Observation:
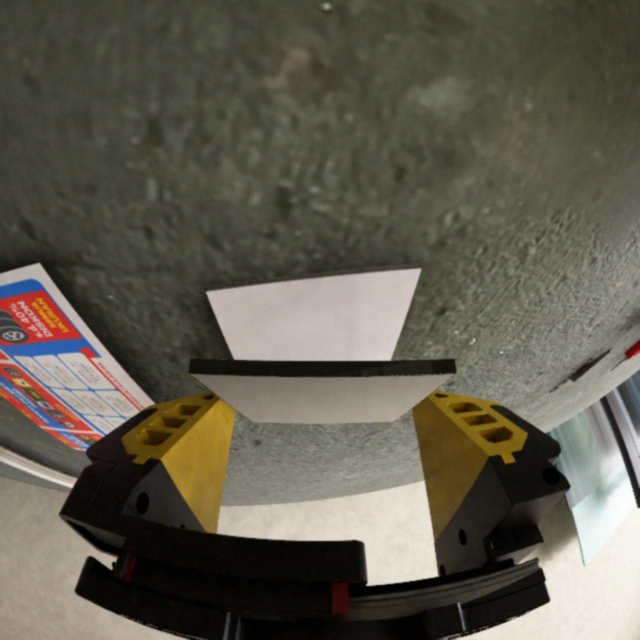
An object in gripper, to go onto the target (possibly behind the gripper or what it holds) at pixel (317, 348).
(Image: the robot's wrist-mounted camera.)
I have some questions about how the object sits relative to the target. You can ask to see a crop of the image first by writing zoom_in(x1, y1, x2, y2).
zoom_in(160, 190, 530, 560)
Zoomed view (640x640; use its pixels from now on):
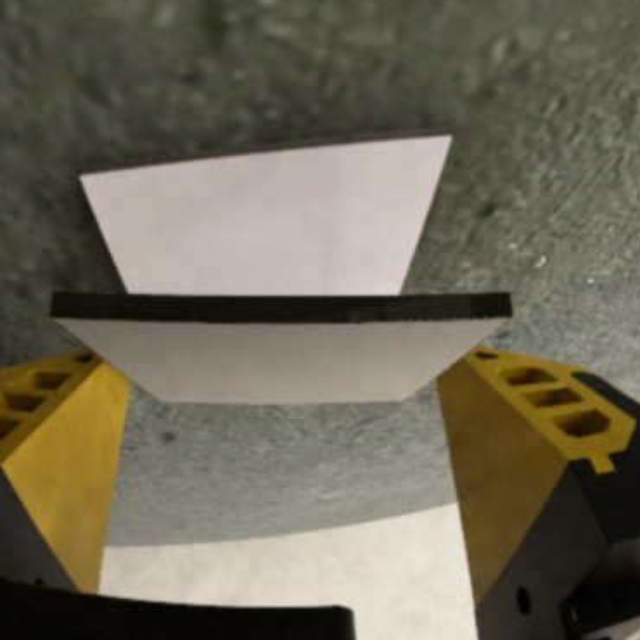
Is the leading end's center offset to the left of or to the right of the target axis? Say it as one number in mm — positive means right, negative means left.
-0.9
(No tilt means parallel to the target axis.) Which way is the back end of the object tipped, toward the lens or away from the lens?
Away from the lens
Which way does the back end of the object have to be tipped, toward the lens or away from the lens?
Toward the lens
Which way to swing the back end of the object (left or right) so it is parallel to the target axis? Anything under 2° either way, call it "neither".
right
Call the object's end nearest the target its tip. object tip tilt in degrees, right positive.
9
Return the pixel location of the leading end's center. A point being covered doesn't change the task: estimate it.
(283, 357)
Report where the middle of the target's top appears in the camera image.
(272, 274)
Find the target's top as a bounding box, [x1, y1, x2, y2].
[77, 135, 454, 359]
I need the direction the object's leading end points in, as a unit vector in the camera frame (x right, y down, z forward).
[0.00, -0.89, 0.46]
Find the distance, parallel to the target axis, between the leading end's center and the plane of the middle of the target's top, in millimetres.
24.6 mm
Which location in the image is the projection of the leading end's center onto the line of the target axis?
(287, 357)
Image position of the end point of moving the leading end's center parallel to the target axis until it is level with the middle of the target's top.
(269, 274)
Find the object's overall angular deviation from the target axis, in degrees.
13°
